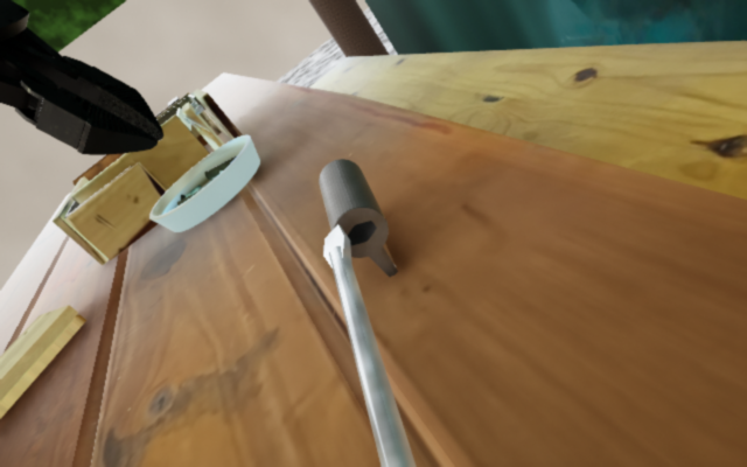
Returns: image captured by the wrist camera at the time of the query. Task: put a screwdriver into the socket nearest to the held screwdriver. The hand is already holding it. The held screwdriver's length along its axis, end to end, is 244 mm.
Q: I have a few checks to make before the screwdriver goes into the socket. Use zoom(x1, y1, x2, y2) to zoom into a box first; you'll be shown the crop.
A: zoom(240, 120, 410, 290)
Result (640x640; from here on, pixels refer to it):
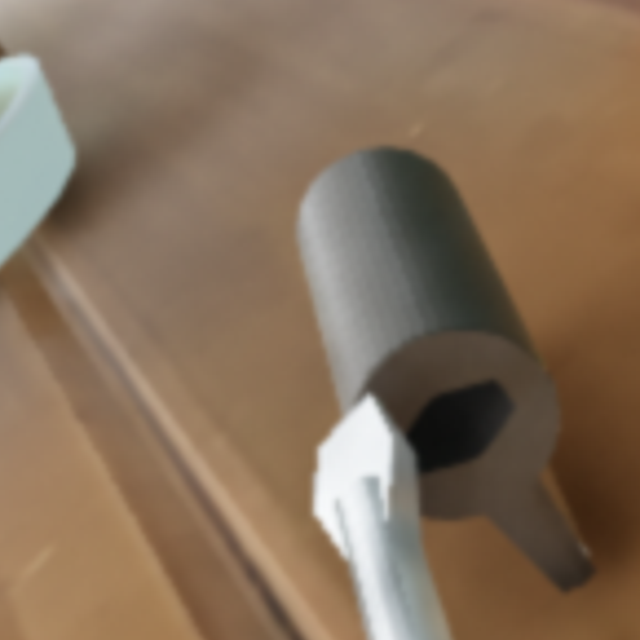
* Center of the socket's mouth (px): (456, 427)
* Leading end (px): (348, 424)
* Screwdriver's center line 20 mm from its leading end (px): (377, 527)
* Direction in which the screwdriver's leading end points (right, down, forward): [-0.19, -0.42, 0.89]
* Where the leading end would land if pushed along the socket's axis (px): (346, 416)
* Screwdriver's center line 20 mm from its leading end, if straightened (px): (375, 526)
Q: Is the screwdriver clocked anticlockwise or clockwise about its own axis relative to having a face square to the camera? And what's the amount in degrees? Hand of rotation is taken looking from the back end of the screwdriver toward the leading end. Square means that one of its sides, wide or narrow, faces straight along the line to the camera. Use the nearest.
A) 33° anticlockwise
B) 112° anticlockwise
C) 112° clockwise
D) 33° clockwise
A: A
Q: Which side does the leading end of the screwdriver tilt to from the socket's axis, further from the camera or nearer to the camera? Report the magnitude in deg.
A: 0°
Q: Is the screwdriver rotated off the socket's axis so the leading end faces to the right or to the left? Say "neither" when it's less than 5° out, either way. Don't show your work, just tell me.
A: neither
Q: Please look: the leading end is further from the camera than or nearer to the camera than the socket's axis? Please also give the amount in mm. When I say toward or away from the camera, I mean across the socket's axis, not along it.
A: 4.5 mm nearer
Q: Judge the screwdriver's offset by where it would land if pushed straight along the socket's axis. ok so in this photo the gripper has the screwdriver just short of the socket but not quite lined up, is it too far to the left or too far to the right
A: too far to the left
